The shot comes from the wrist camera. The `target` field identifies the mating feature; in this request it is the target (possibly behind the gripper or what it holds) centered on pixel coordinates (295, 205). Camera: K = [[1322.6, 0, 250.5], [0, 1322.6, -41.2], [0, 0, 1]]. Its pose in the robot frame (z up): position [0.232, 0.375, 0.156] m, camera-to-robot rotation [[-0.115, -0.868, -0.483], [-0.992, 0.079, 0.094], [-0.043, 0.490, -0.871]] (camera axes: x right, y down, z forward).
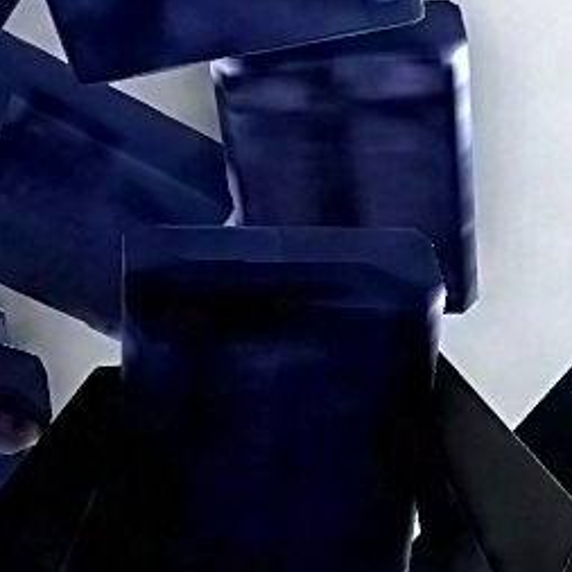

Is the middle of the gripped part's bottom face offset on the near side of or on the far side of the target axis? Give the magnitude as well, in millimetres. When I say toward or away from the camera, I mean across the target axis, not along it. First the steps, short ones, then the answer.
Leading end at [263, 384], target at [295, 205]
Gap along the axis ≈ 30.2 mm
Pushed straight on, it lands at [271, 215]
Its miss has a component of 11.0 px to the far side
Scale that way ≈ 5.68 px/mm
Offset = 11.0 / 5.68 = 1.9 mm
Answer: 1.9 mm to the far side
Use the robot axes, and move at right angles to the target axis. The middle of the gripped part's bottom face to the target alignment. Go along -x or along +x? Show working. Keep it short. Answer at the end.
Move right ≈ 3.3 mm, along [-0.13, -0.99, 0.00]
Move to the far side ≈ -1.9 mm, along [-0.99, 0.13, 0.00]
x: 3.3 × -0.13 + -1.9 × -0.99 = 1.5 mm
Answer: +x
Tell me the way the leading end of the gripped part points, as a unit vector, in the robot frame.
[-0.08, 0.10, -0.99]
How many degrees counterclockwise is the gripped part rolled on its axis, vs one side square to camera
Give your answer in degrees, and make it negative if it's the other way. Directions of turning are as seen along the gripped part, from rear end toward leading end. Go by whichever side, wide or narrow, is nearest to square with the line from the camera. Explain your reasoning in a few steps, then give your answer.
Across its leading end, its midline runs from [121, 384] to [404, 385]
Square to the camera, that would run from [122, 397] to [405, 372]
So it's rolled about 7° clockwise
Answer: -7
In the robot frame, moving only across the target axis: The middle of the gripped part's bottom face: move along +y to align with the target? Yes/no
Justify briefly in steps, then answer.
Move right ≈ 3.3 mm, along [-0.13, -0.99, 0.00]
Move to the far side ≈ -1.9 mm, along [-0.99, 0.13, 0.00]
y: 3.3 × -0.99 + -1.9 × 0.13 = -3.5 mm
Answer: No
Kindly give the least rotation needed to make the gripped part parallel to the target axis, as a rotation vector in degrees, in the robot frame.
[-6, -4, 0]
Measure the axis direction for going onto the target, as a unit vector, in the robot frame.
[0.00, 0.00, -1.00]
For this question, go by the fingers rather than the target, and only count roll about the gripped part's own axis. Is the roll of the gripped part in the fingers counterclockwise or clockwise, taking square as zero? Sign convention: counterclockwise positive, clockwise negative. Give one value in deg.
-6
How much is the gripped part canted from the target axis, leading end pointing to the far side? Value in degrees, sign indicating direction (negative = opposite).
5
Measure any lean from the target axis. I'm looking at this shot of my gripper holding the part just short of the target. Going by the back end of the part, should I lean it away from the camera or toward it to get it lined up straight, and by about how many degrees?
Away from the camera, 5°
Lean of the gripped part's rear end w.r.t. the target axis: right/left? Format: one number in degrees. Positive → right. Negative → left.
5
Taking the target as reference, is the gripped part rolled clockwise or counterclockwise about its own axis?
Clockwise
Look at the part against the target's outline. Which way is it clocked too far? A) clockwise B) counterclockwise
A
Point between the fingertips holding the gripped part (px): [282, 376]
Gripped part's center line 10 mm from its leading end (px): [269, 448]
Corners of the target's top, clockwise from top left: [219, 70], [337, 61], [363, 325], [259, 331]
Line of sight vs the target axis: 40°
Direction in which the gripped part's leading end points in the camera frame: [-0.05, -0.41, 0.91]
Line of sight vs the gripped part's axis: 42°
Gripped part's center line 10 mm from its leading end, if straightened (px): [260, 454]
